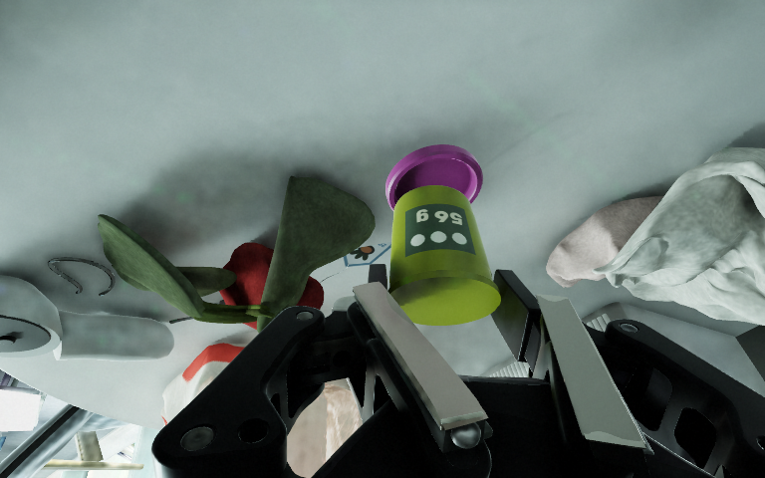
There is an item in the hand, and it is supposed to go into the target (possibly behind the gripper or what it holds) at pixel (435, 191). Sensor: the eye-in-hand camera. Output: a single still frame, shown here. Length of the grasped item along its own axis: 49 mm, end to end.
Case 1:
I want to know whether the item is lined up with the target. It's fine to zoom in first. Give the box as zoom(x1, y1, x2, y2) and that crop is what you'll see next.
zoom(250, 50, 510, 310)
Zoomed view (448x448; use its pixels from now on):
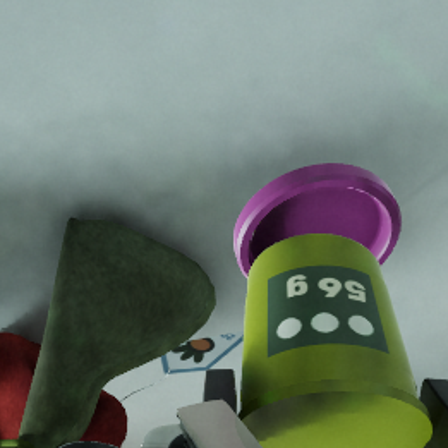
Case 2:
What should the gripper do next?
Swing the item's back end 10.1° right, pivoting on its leading end. Shift the item 4 mm right and 4 mm away from the camera. Then guide it straight in.
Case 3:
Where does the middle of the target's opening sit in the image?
[319, 244]
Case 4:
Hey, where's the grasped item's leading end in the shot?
[313, 276]
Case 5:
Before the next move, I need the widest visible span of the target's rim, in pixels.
144 px
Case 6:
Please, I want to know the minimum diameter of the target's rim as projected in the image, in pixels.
98 px
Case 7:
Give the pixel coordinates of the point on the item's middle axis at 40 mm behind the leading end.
[321, 403]
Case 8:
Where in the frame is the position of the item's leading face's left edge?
[249, 287]
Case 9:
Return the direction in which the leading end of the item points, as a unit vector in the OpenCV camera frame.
[0.02, -0.83, 0.56]
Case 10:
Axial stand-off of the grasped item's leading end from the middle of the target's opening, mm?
15 mm
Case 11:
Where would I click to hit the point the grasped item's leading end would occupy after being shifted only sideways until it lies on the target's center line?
[331, 280]
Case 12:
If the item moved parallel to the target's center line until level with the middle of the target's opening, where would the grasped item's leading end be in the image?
[302, 240]
